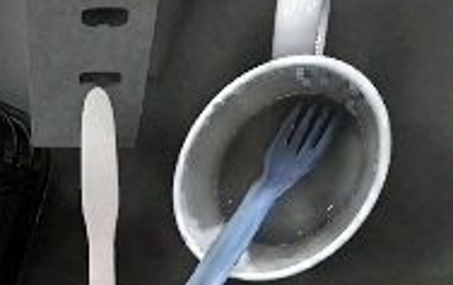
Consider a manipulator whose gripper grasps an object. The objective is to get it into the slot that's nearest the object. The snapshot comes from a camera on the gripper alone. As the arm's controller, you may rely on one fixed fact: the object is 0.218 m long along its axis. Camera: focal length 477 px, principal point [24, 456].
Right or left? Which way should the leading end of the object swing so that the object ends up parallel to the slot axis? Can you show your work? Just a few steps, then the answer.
Leading end at [96, 89]
50 mm back along its center line: [100, 177]
If it were straight, that would be at [90, 175]
The difference has a component of 10.4 px right
At about 2.42 px/mm, that's 10.4 / 2.42 = 4.3 mm
Its rear end leans asin(4.3 / 50) = 5° that way, so its leading end points left
Answer: right
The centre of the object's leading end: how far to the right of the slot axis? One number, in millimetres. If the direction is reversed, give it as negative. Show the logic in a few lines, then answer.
Leading end at [96, 89], slot at [100, 80]
Gap along the axis ≈ 15.8 mm
Pushed straight in, it lands at [98, 64]
Its miss has a component of 2.4 px left
Scale that way ≈ 2.17 px/mm
Offset = 2.4 / 2.17 = 1.1 mm
Answer: -1.1
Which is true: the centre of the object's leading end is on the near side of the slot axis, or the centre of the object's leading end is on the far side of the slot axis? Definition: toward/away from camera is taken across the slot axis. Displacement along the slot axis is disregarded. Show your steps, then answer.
Leading end at [96, 89], slot at [100, 80]
Gap along the axis ≈ 15.8 mm
Pushed straight in, it lands at [98, 64]
Its miss has a component of 15.8 px to the near side
Scale that way ≈ 2.33 px/mm
Offset = 15.8 / 2.33 = 6.8 mm
Answer: near side
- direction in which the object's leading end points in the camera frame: [0.02, -0.96, 0.29]
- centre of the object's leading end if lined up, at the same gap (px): [98, 104]
